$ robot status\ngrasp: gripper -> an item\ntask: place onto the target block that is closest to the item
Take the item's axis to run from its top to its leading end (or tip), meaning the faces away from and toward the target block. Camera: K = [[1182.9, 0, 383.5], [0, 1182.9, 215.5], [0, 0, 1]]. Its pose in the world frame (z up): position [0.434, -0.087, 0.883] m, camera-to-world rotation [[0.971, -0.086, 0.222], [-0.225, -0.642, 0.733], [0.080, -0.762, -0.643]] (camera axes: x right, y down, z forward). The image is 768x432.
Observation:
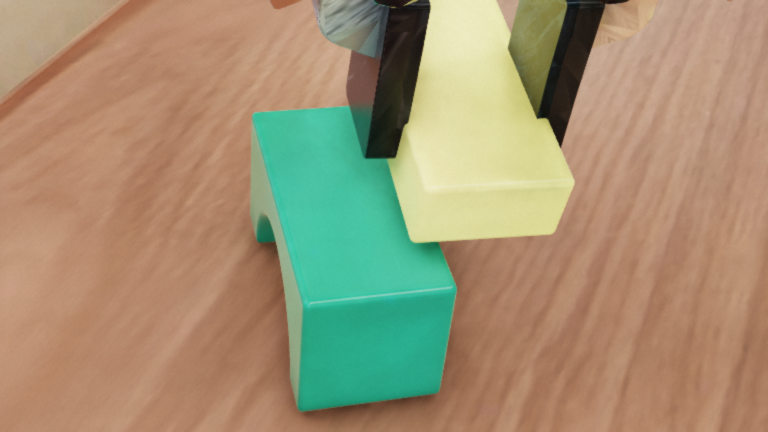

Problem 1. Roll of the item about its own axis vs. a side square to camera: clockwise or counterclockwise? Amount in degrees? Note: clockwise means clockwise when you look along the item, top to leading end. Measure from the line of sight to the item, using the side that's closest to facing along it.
22° counterclockwise
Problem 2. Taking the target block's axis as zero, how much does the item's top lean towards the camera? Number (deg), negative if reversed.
6
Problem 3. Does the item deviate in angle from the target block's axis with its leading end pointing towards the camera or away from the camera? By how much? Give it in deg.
6° away
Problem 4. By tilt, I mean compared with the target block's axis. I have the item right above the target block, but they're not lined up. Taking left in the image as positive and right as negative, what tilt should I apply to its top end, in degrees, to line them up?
3°
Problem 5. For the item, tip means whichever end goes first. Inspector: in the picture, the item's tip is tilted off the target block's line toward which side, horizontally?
Left
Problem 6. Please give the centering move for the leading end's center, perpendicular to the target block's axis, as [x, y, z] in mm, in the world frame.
[-22.6, -9.7, 0.0]
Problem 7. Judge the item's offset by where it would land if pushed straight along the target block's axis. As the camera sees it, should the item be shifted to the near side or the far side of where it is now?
the near side
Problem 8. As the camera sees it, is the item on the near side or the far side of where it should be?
the far side
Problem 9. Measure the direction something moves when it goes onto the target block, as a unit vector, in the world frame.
[0.00, 0.00, -1.00]
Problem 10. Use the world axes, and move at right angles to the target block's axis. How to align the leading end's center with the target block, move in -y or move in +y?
-y
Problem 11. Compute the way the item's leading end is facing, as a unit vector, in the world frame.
[-0.03, 0.11, -0.99]
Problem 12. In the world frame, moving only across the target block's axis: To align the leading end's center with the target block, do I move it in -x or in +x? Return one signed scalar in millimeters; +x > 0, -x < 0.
-22.6
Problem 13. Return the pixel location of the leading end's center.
(446, 132)
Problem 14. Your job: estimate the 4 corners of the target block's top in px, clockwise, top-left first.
(251, 109), (384, 100), (458, 289), (300, 305)
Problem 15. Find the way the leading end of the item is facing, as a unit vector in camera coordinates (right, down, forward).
[-0.13, 0.69, 0.72]
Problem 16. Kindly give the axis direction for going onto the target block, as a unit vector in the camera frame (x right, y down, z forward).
[-0.08, 0.76, 0.64]
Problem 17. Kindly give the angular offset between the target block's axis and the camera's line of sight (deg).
51
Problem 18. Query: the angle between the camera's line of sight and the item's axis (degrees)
49
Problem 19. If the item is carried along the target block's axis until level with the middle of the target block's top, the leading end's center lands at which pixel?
(443, 153)
